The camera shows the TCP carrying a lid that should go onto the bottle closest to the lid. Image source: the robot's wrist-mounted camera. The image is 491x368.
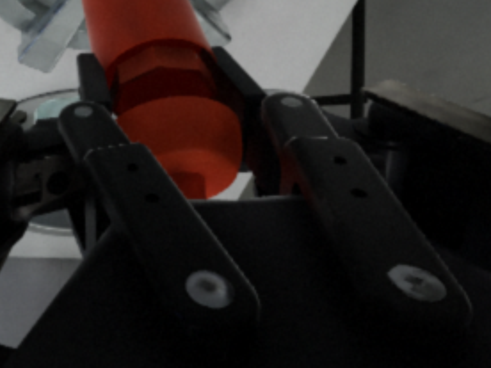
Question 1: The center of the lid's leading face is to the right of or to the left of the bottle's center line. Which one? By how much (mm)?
left, 1 mm
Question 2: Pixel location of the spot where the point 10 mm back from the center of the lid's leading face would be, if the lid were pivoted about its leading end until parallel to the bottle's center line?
(177, 169)
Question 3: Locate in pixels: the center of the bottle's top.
(163, 102)
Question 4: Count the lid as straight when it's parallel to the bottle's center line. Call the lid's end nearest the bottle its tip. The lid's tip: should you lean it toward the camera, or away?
away
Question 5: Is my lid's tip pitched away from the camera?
No.
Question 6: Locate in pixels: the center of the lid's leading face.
(169, 136)
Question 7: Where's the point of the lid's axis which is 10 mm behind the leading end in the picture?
(177, 170)
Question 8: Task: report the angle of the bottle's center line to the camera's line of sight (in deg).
51 deg
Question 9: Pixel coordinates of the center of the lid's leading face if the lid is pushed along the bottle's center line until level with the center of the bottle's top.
(161, 102)
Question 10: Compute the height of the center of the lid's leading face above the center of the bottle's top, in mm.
12 mm
